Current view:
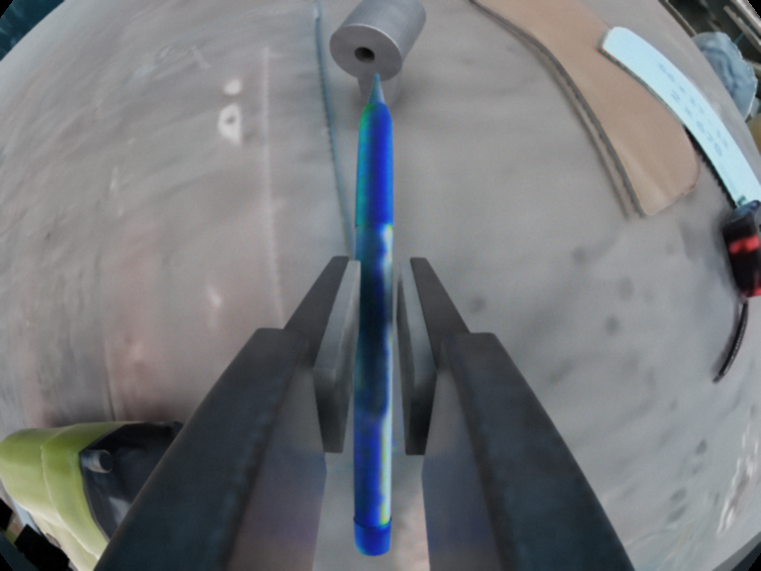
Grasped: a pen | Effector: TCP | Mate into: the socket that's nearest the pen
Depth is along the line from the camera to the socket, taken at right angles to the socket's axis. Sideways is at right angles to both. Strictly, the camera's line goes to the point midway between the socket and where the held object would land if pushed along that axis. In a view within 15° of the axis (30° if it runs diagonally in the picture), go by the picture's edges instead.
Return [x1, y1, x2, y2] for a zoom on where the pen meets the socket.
[320, 40, 450, 170]
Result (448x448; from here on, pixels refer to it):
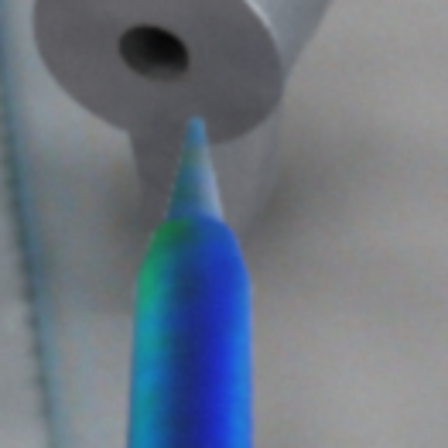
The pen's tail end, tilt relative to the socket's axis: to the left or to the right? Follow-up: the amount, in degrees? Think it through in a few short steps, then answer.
Leading end at [195, 122]
30 mm back along its center line: [191, 333]
If it were straight, that would be at [88, 318]
The difference has a component of 95.6 px to the right
At about 10.34 px/mm, that's 95.6 / 10.34 = 9.2 mm
Its tail end leans asin(9.2 / 30) = 18° that way, so its leading end points to the left
Answer: 18° right
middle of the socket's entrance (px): [153, 53]
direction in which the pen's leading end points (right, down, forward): [0.01, -0.99, 0.15]
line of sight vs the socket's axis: 44°
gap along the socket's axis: 8.3 mm
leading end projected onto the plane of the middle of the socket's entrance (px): [220, 78]
